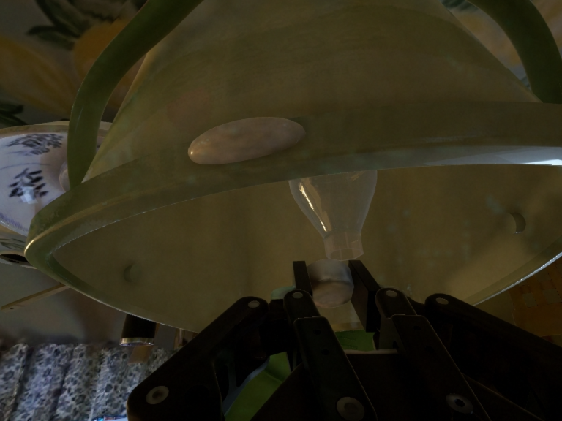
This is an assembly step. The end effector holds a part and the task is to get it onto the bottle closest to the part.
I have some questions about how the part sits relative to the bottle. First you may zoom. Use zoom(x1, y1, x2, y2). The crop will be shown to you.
zoom(240, 200, 370, 330)
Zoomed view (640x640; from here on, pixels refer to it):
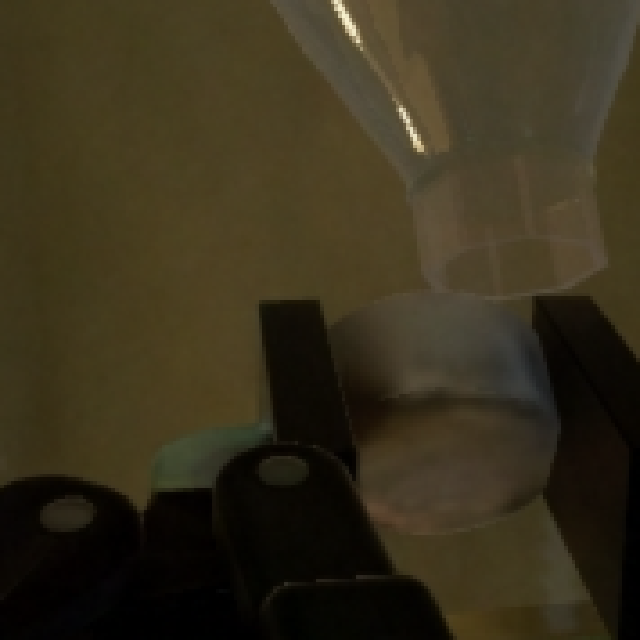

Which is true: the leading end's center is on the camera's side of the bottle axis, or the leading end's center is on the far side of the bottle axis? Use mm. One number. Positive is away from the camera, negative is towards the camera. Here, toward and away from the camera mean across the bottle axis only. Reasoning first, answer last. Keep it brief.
Leading end at (422, 364), bottle at (514, 269)
Gap along the axis ≈ 12.1 mm
Pushed straight on, it lands at (410, 267)
Its miss has a component of 14.1 px towards the camera
Scale that way ≈ 2.83 px/mm
Offset = 14.1 / 2.83 = 5.0 mm
Answer: -5.0

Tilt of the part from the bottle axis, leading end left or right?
Left

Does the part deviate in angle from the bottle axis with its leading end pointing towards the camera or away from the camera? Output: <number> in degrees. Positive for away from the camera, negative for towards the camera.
21

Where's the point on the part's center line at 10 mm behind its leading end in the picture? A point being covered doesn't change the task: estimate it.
(435, 436)

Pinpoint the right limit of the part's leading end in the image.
(544, 346)

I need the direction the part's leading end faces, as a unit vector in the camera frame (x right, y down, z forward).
[-0.02, -0.64, 0.77]

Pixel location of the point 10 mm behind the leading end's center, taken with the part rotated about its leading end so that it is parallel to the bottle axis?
(433, 450)
